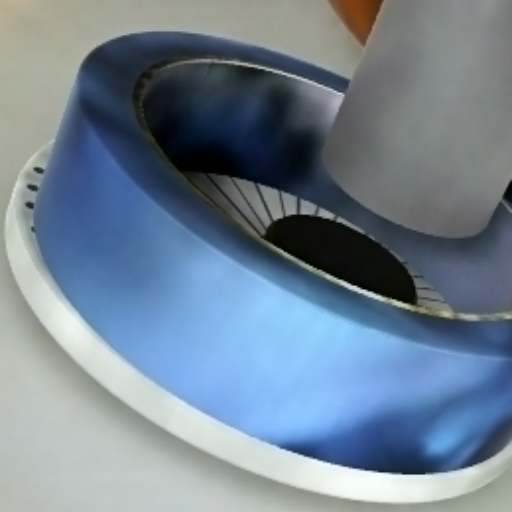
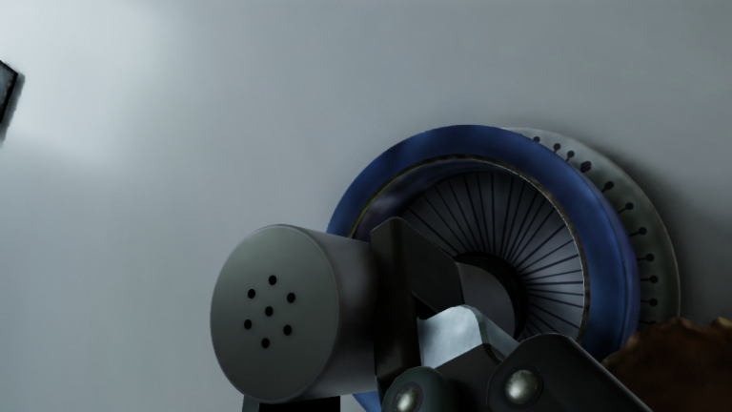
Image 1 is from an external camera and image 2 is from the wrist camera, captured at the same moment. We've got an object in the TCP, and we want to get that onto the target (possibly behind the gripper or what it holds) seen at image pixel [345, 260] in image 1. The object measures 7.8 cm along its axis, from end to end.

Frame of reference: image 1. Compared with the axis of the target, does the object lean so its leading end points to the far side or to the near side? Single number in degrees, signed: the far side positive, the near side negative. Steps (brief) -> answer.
If it were straight, the object would be seen about 69° from end-on
It's seen about 66° from end-on
Its rear end leans 69 - 66 = 3° to the near side, so its leading end points to the far side
Answer: 3

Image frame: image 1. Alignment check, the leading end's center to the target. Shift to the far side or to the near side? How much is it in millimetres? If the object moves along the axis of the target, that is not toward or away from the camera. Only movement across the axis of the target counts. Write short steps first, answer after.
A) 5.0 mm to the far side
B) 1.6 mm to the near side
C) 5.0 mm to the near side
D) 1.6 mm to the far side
Image 1: leading end at (406, 183), target at (345, 260)
Image 2: leading end at (460, 320), target at (468, 304)
Let g be the gap along the axis, d the offset away from image 1's camera, and s the offset to the right in image 1
s ≈ 3.1 mm
In image 1 it looks 16.6 mm out along the axis: 0.9 g + 0.43 d = 16.6
In image 2 it looks 2.3 mm out along the axis: 0.37 g - 0.89 d + 0.26 s = 2.3
Solving: g = 16.1 mm, d = 5.0 mm
Answer: C

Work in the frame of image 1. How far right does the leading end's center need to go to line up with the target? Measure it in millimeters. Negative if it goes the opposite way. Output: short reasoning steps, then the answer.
Leading end at (406, 183), target at (345, 260)
Gap along the axis ≈ 16.1 mm
Pushed straight on, it lands at (366, 258)
Its miss has a component of 17.6 px right
Scale that way ≈ 5.61 px/mm
Offset = 17.6 / 5.61 = 3.1 mm
Answer: -3.1

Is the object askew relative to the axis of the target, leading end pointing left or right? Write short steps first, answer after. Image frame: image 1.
Leading end at (406, 183)
30 mm back along its center line: (480, 25)
If it were straight, that would be at (490, 27)
The difference has a component of 9.1 px left
At about 6.27 px/mm, that's 9.1 / 6.27 = 1.5 mm
Its rear end leans asin(1.5 / 30) = 3° that way, so its leading end points right
Answer: right
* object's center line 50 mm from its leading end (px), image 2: (359, 315)
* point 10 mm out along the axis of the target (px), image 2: (455, 304)
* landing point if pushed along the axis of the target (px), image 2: (481, 318)

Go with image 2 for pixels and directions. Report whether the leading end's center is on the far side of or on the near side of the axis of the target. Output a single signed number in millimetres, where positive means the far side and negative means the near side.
-3.8

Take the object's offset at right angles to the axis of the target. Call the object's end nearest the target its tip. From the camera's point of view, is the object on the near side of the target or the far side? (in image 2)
The near side.

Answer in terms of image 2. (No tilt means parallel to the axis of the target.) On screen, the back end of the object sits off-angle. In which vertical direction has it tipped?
Up

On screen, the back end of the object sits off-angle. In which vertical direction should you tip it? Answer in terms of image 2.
Down
